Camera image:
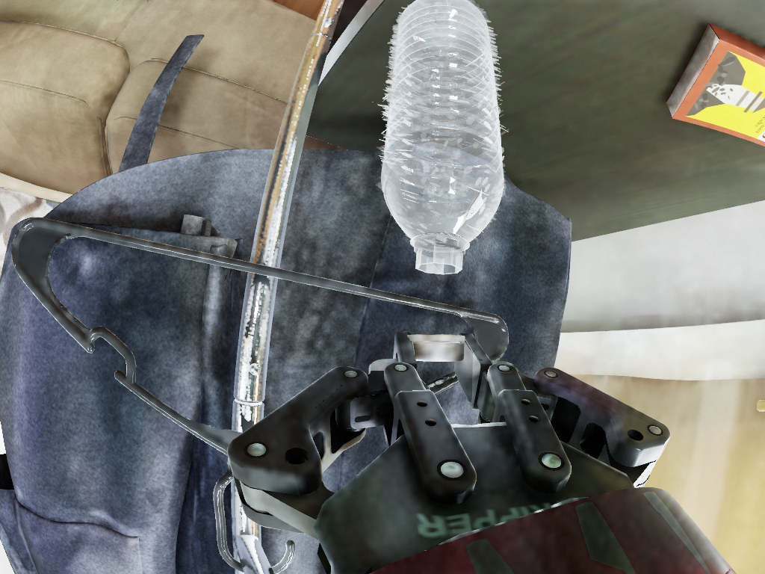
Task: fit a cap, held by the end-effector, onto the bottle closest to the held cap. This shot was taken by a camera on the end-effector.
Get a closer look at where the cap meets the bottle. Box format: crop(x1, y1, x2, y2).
crop(350, 210, 530, 390)
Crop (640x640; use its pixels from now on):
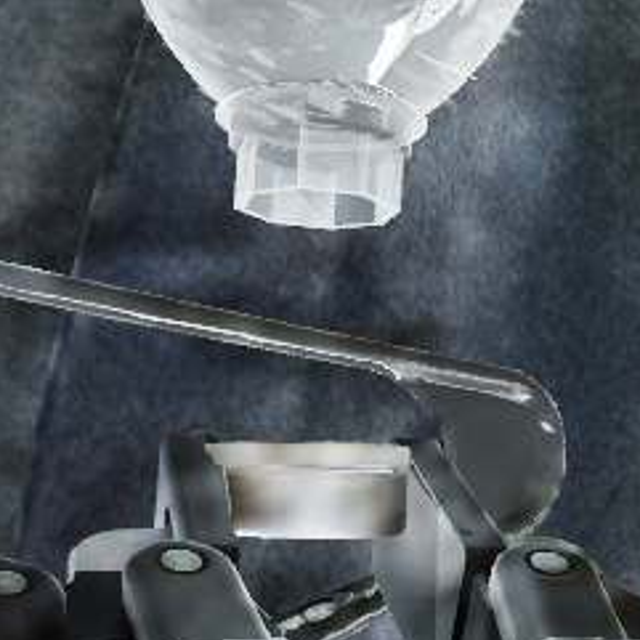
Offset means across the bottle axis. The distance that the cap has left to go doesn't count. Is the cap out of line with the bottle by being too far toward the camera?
No
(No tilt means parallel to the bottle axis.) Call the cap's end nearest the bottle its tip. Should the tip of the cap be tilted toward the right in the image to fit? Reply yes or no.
yes
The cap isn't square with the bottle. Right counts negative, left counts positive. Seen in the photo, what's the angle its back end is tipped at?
-4°
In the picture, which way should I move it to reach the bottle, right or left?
left
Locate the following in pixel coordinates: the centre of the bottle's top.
[316, 208]
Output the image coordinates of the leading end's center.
[305, 447]
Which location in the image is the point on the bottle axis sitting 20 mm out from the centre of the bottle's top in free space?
[307, 354]
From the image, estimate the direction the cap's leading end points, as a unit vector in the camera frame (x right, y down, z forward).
[0.03, -0.98, 0.19]
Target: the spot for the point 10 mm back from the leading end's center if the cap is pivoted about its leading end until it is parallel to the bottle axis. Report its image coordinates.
[299, 520]
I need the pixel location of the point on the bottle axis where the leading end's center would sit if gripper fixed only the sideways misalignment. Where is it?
[300, 445]
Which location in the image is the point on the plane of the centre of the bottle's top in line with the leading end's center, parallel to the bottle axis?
[320, 216]
